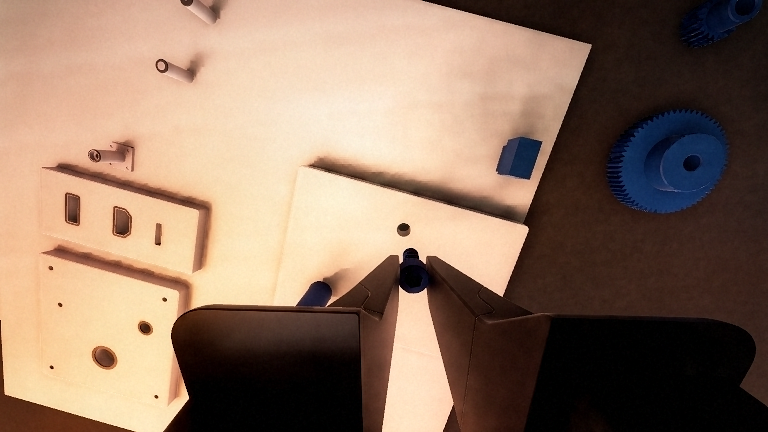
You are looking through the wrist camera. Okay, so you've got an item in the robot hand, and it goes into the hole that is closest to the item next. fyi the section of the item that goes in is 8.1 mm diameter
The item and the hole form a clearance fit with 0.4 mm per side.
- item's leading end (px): (410, 255)
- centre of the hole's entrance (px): (403, 229)
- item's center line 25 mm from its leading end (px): (413, 276)
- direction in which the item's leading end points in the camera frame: [0.06, -0.19, 0.98]

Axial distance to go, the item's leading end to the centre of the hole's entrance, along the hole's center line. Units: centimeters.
Can't tell exactly when looking along the axis: about 3.20 to 4.90 cm. A side view would settle it.
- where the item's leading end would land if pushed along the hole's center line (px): (408, 236)

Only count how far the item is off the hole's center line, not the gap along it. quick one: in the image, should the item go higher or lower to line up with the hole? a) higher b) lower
a

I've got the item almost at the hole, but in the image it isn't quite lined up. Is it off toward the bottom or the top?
bottom

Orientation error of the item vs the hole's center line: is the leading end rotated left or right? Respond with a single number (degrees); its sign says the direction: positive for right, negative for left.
0

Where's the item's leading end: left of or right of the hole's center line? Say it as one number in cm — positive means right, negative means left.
0.30

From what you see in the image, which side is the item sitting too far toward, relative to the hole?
The right
